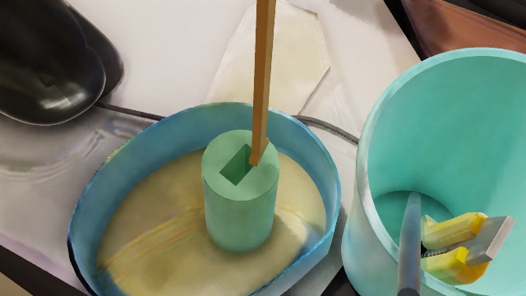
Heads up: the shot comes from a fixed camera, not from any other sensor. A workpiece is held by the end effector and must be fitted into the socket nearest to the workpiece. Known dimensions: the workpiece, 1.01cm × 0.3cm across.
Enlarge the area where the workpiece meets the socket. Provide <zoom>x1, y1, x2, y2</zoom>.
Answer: <zoom>190, 100, 330, 240</zoom>
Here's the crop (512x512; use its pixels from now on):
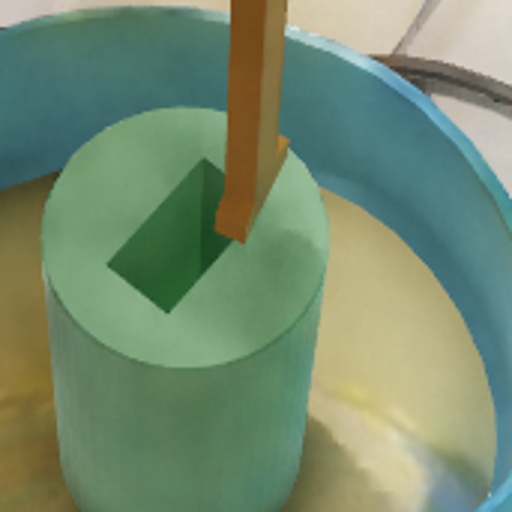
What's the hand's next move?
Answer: Turn the workpiece 15 deg clockwise, as seen from its top. Move the workpiece 6 mm left. Then guide it straight in.
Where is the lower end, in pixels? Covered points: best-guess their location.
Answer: [251, 193]
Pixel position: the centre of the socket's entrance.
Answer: [185, 234]
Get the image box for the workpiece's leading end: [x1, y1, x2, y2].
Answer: [214, 143, 288, 244]
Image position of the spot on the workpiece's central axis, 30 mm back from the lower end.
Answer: [260, 33]
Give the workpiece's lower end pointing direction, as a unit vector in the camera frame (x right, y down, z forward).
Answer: [-0.03, 0.44, 0.90]
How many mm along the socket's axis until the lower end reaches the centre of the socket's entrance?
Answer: 11 mm
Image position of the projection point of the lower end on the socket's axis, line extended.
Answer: [186, 182]
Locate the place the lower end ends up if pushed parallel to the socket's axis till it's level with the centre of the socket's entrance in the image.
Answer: [247, 244]
